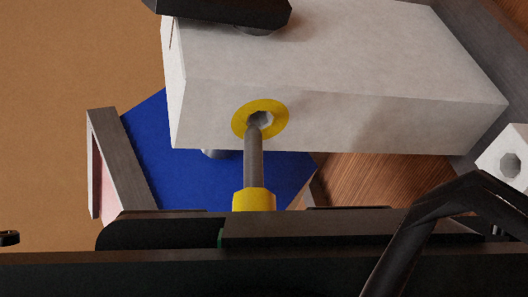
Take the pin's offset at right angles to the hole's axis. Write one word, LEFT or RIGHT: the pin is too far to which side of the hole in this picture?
LEFT

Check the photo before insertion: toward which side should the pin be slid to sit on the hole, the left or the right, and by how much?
The right, 4 mm

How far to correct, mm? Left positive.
-4 mm

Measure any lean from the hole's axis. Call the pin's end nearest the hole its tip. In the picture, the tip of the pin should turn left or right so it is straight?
left

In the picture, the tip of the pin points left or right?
right

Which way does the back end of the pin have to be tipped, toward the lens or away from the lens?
Toward the lens
